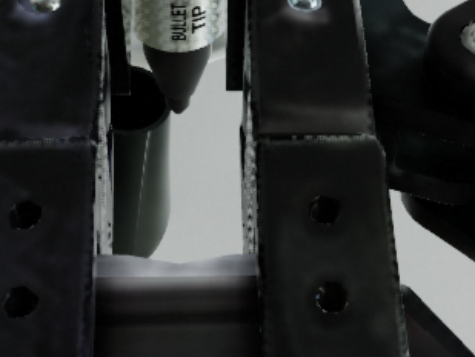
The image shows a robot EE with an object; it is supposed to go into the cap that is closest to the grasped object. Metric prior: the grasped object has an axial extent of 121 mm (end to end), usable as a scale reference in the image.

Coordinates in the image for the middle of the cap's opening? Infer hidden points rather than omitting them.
[126, 99]
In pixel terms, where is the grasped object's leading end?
[178, 111]
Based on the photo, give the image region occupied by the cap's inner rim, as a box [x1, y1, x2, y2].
[86, 69, 166, 130]
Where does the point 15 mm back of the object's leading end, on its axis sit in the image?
[177, 50]
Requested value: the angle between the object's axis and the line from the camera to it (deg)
38
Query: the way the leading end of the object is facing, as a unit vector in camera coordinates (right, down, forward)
[-0.04, 0.58, 0.81]
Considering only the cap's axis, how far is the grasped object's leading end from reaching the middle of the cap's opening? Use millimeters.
7.0 mm
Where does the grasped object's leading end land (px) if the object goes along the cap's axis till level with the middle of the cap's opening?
[174, 138]
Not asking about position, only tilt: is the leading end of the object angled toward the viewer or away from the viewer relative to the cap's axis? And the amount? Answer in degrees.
2 degrees away
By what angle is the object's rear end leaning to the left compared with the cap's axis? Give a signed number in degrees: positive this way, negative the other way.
6
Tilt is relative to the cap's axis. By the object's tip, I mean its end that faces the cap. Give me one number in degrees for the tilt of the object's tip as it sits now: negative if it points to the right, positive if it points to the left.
-6°
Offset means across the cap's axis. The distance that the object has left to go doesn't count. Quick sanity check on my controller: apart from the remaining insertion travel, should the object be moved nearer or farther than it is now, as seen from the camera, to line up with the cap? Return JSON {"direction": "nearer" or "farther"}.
{"direction": "farther"}
